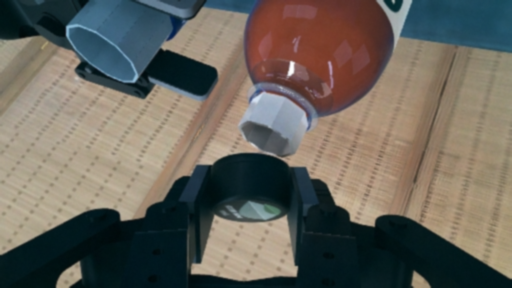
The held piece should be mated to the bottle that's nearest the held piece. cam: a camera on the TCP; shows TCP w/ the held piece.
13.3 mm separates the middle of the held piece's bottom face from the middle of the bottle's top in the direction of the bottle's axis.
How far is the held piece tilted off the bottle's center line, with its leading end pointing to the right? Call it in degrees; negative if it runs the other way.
-23
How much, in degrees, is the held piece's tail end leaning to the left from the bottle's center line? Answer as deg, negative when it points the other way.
-23
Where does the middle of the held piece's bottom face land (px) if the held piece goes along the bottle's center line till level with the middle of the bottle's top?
(264, 142)
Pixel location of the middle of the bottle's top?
(266, 140)
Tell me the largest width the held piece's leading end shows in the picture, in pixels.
79 px
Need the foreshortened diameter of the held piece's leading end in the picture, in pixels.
32 px
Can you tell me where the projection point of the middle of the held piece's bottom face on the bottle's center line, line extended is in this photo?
(252, 168)
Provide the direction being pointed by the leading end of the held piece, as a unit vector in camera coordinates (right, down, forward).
[0.01, -0.88, 0.47]
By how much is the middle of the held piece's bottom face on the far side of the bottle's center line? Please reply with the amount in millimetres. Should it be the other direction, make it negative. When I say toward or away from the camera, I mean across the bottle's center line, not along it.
2.2
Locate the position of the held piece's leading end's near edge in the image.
(257, 152)
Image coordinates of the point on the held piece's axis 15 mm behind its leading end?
(250, 206)
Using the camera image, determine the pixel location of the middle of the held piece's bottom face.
(250, 169)
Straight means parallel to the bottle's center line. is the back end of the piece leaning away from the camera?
no
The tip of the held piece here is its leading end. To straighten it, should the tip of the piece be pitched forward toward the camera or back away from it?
The tip should be pitched forward toward the camera.
